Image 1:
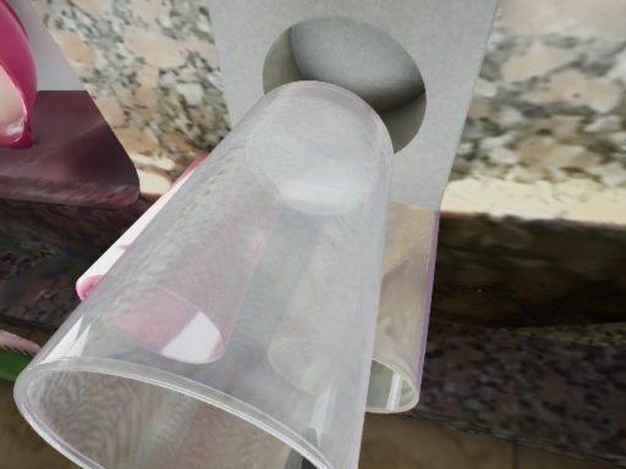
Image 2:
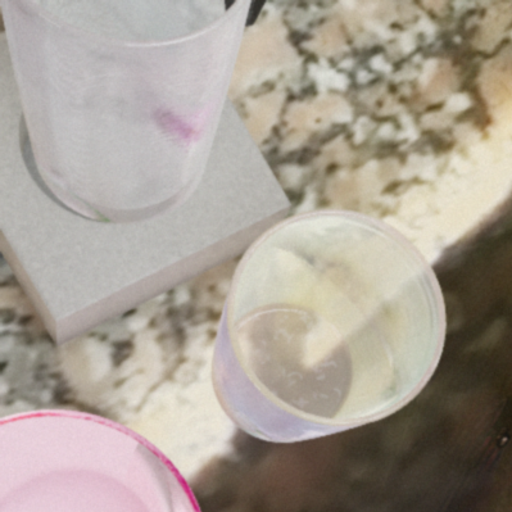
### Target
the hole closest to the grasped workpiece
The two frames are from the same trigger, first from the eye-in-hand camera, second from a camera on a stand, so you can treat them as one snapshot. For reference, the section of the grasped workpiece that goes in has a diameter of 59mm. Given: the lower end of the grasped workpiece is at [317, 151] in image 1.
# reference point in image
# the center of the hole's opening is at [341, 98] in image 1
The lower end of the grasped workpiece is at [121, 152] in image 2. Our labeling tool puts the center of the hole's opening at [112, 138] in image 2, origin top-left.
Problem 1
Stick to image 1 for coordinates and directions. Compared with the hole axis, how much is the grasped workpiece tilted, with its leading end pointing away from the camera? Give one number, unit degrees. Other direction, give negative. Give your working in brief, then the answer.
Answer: If it were straight, the grasped workpiece would be seen about 45° from end-on
It's seen about 35° from end-on
Its rear end leans 45 - 35 = 10° nearer to the camera, so its leading end points further from the camera
So: 10
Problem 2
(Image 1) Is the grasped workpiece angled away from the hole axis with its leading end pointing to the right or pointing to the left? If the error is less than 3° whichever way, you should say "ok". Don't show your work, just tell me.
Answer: ok
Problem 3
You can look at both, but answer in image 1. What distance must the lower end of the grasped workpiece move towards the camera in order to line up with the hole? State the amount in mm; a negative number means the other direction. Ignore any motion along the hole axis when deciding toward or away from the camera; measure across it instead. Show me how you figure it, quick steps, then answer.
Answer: Image 1: leading end at [317, 151], hole at [341, 98]
Image 2: leading end at [121, 152], hole at [112, 138]
Let g be the gap along the axis, d the offset away from image 1's camera, and s the offset to the right in image 1
s ≈ 0.3 mm
In image 1 it looks 19.9 mm out along the axis: 0.62 g + 0.78 d = 19.9
In image 2 it looks -4.1 mm out along the axis: 0.34 g - 0.91 d + 0.25 s = -4.1
Solving: g = 17.9 mm, d = 11.3 mm
So: 11.3
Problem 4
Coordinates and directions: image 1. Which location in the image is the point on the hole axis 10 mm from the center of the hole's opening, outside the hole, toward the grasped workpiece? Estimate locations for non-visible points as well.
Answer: [333, 115]
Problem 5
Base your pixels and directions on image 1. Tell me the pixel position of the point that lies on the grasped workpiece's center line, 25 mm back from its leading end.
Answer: [299, 192]
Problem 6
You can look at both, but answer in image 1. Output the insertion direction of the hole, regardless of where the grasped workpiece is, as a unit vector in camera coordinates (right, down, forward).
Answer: [0.30, -0.75, 0.58]
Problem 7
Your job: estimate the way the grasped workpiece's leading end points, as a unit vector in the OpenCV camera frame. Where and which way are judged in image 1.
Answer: [0.24, -0.66, 0.71]
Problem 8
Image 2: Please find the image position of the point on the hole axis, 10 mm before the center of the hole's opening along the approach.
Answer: [113, 128]
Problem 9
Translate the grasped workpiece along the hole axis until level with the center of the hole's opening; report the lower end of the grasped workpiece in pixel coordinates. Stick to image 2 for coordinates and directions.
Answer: [119, 169]
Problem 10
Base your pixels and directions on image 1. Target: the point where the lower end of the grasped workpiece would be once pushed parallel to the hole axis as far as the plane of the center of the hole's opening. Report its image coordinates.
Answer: [331, 121]
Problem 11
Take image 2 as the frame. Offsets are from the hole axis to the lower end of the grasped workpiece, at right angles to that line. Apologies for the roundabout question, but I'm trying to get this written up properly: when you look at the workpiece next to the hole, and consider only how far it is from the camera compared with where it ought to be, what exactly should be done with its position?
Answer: Move it farther from the camera
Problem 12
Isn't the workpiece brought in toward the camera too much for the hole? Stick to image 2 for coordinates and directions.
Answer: Yes
